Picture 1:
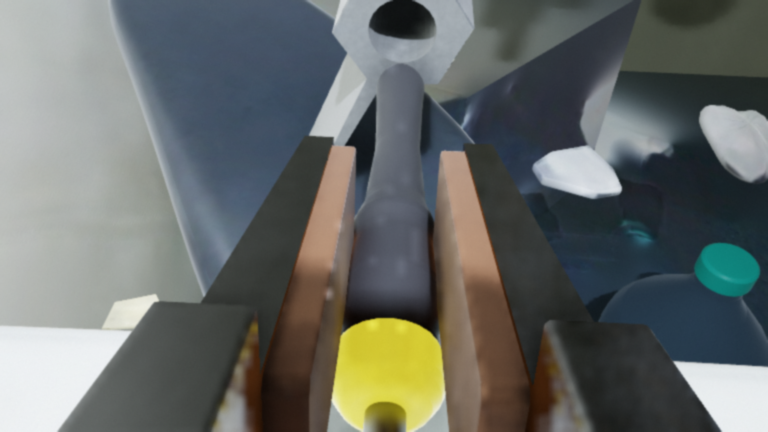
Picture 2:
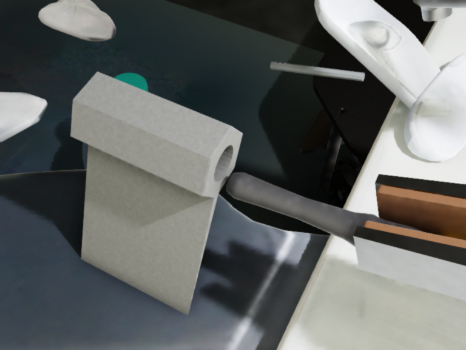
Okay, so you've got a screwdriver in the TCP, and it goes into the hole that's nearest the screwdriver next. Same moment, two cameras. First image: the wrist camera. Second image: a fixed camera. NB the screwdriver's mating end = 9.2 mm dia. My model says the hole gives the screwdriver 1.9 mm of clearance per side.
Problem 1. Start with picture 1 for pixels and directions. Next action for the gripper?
Swing the screwdriver's tail end 4.5 degrees away from the viewer, pivoting on its leading end. Shift the screwdriver 8.8 mm toward the viewer. Then slide it straight in.
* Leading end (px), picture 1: (400, 77)
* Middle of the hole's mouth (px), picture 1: (402, 31)
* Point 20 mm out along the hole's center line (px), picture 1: (397, 87)
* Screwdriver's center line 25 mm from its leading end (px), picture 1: (397, 144)
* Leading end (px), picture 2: (228, 181)
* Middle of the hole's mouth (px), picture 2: (223, 163)
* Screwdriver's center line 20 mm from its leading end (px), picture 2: (283, 201)
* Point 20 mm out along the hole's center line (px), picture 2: (279, 187)
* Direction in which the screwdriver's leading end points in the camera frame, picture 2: [-0.89, -0.32, 0.32]
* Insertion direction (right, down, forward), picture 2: [-0.88, -0.38, 0.27]
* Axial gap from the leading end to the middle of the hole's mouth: 1.7 mm
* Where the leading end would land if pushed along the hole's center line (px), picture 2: (224, 179)
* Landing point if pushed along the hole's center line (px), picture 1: (401, 72)
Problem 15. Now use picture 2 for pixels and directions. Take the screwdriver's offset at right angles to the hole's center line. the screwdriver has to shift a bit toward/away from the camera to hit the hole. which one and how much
toward, 7.5 mm
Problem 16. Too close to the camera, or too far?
Too far.
